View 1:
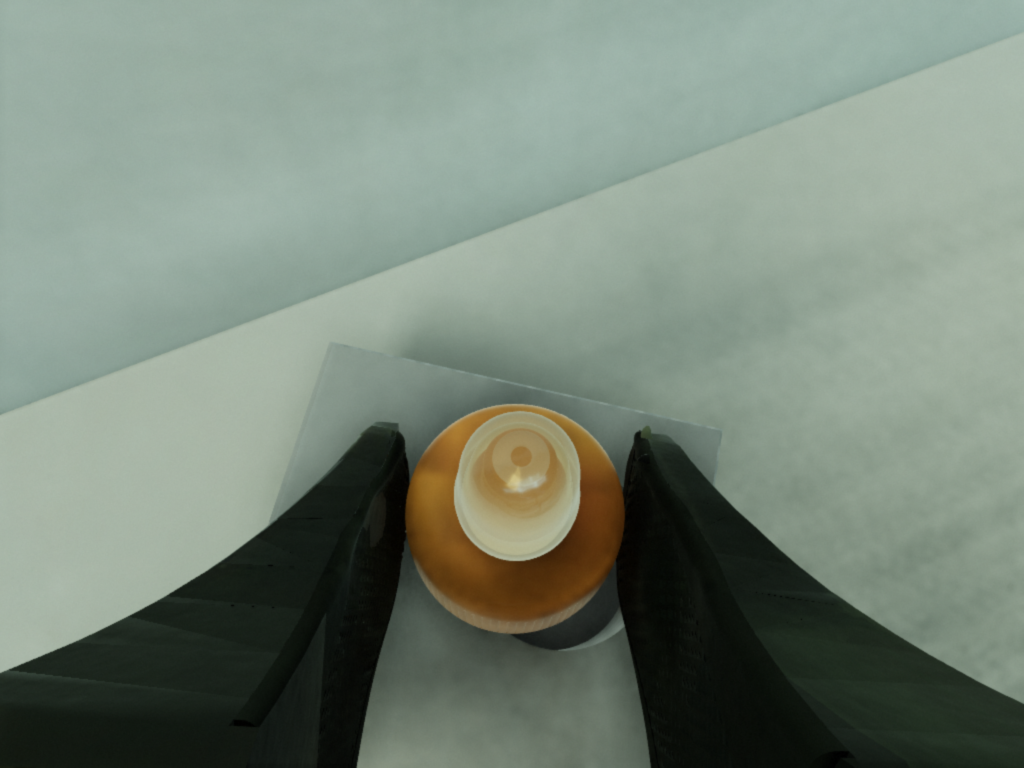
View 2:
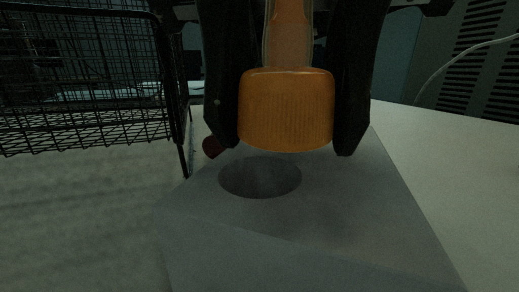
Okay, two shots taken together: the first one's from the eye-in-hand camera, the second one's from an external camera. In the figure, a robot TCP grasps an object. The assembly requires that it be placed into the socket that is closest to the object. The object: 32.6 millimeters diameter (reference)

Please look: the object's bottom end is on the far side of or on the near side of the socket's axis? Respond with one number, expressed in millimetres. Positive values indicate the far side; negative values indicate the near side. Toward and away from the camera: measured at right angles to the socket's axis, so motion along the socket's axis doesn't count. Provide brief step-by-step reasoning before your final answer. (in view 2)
Bottom at (283,133), socket at (259,173)
Gap along the axis ≈ 17.7 mm
Pushed straight in, it lands at (282,177)
Its miss has a component of 3.3 px to the near side
Scale that way ≈ 1.28 px/mm
Offset = 3.3 / 1.28 = 2.6 mm
Answer: -2.6

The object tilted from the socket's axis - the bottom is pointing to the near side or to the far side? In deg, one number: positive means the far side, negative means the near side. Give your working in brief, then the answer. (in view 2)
If it were straight, the object would be seen about 72° from end-on
It's seen about 71° from end-on
Its top leans 72 - 71 = 1° to the near side, so its bottom points to the far side
Answer: 1
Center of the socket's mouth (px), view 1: (560,552)
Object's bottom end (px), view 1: (513,525)
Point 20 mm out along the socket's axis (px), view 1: (571,536)
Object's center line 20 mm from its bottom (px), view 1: (514,499)
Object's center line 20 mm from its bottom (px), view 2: (286,73)
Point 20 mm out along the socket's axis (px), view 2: (259,125)
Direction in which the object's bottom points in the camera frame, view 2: [0.00, 0.92, 0.39]
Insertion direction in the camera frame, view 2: [0.01, 0.93, 0.37]
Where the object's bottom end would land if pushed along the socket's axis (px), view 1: (511,540)

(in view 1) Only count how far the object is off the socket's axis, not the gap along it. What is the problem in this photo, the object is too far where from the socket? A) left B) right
A

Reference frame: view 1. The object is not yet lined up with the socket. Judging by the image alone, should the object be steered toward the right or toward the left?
Toward the right
